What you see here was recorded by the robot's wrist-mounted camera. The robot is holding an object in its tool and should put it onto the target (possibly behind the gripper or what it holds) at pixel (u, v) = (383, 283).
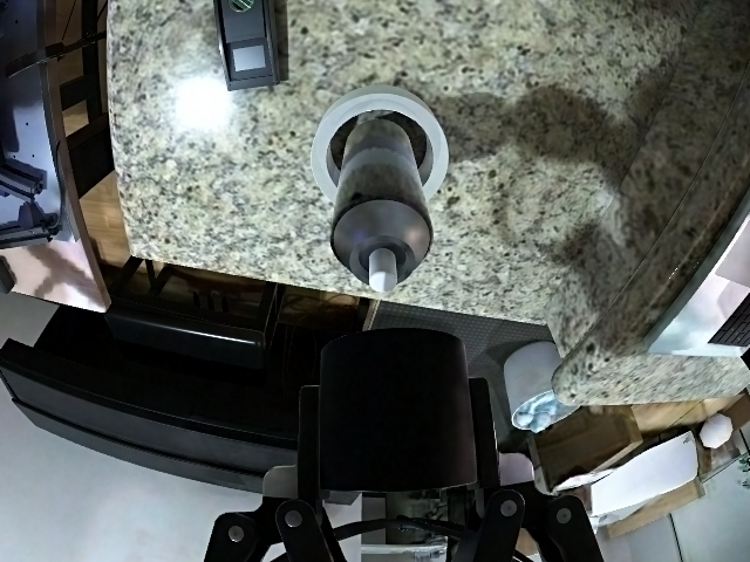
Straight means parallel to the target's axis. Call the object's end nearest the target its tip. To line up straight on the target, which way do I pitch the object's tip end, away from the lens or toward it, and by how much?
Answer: Away from the lens, 19°

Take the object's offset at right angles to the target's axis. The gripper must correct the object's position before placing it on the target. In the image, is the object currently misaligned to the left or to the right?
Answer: To the right

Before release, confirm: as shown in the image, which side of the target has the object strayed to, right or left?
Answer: Right

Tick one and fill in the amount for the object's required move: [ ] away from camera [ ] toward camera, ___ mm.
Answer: Toward camera, 2.0 mm
